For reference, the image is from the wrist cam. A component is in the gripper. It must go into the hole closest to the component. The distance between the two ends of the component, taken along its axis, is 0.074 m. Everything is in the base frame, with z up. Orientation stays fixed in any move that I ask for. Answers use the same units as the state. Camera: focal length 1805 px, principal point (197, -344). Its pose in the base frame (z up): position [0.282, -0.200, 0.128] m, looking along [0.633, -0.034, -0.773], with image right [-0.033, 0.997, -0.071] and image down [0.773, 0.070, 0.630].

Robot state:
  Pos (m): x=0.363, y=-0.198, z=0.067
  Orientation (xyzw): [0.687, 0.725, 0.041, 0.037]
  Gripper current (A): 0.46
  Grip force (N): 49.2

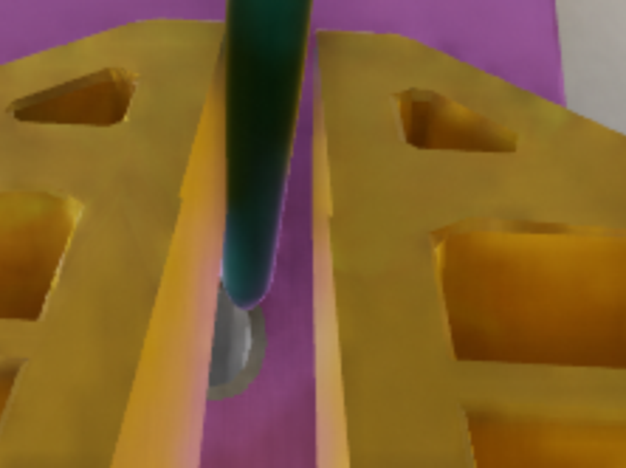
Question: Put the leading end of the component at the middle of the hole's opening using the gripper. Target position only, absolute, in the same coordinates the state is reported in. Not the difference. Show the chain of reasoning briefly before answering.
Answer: Now at x=0.363, y=-0.198, z=0.067
Move by x=0.008, y=-0.004, z=-0.002
x: 0.363 + 0.008 = 0.371
y: -0.198 - 0.004 = -0.202
z: 0.067 - 0.002 = 0.065
Answer: x=0.371, y=-0.202, z=0.065
